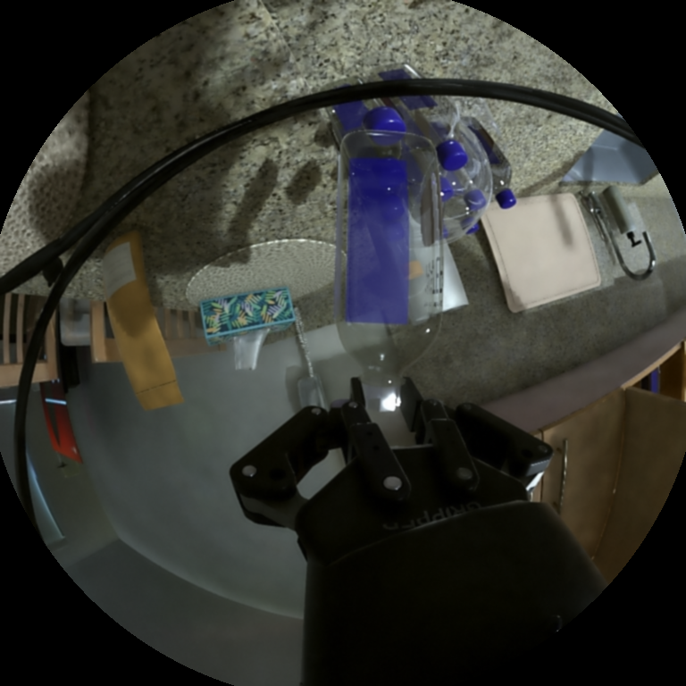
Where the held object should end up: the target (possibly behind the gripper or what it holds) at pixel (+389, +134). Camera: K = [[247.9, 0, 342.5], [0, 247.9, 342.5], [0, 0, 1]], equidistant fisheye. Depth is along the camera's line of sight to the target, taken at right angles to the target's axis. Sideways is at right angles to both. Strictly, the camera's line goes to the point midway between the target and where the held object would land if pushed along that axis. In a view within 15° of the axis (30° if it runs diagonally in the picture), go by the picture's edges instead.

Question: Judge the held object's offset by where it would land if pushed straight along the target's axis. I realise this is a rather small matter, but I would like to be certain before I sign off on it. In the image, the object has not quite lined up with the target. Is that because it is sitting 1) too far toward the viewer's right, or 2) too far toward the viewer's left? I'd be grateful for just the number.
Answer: 2

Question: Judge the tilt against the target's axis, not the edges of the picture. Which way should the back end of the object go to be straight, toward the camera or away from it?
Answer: Toward the camera, by 2.6°.

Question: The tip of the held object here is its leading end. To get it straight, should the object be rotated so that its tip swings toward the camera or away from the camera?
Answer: Away from the camera

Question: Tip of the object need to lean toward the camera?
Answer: No

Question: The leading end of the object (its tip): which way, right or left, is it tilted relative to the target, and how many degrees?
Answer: Right, 20.2°

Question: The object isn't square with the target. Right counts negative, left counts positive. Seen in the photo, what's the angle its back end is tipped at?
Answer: 20.2°
